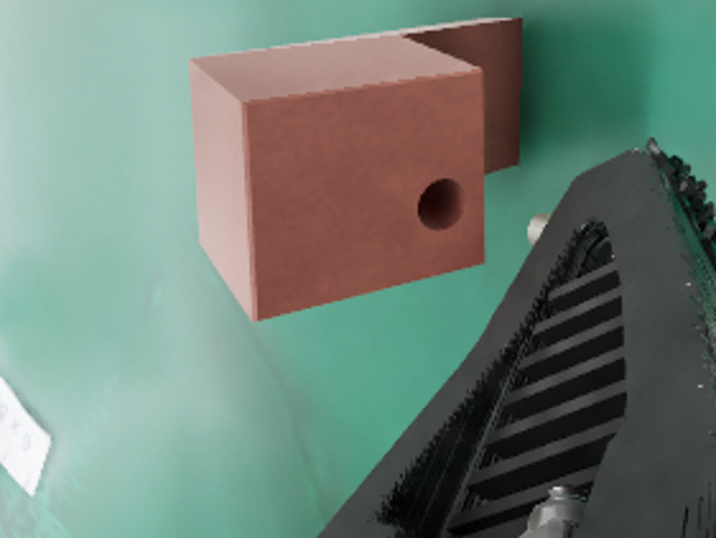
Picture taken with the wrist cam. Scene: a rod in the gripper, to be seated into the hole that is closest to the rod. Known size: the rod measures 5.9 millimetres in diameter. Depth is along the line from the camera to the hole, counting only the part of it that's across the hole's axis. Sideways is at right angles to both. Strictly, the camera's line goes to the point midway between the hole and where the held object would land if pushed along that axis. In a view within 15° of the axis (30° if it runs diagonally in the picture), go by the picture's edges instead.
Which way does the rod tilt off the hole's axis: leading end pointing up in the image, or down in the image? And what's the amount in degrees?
Can't tell exactly from this view: somewhere between 6 deg up and 25 deg down. A closer look or another angle would help.
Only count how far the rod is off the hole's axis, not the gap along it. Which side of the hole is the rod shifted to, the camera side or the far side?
The far side, 13.9 mm.
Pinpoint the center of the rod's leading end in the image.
(540, 230)
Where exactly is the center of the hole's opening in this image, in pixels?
(442, 204)
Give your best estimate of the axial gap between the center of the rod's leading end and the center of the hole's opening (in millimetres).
8.1
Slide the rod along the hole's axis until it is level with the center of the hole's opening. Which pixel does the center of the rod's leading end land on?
(516, 214)
